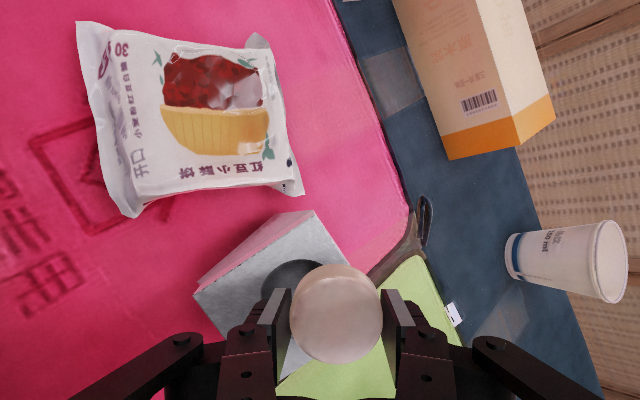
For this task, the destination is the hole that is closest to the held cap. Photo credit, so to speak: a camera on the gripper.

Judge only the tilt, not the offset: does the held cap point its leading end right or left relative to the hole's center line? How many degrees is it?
7.3 degrees right
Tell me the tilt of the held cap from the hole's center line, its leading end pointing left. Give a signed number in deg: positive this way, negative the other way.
-7.3
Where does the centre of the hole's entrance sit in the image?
(301, 299)
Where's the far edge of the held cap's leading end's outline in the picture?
(342, 346)
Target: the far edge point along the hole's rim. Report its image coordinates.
(307, 338)
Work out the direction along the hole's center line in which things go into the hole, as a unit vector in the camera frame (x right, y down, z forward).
[-0.07, -0.11, 0.99]
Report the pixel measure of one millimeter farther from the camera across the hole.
1.9
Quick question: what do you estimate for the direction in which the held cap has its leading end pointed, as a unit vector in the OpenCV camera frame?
[0.06, -0.11, 0.99]
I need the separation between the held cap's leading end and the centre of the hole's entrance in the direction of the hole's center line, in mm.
14.3
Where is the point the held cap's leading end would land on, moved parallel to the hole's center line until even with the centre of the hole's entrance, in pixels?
(332, 294)
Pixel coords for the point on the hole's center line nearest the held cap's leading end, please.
(301, 311)
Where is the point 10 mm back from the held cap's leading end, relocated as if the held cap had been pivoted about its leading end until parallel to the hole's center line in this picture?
(338, 315)
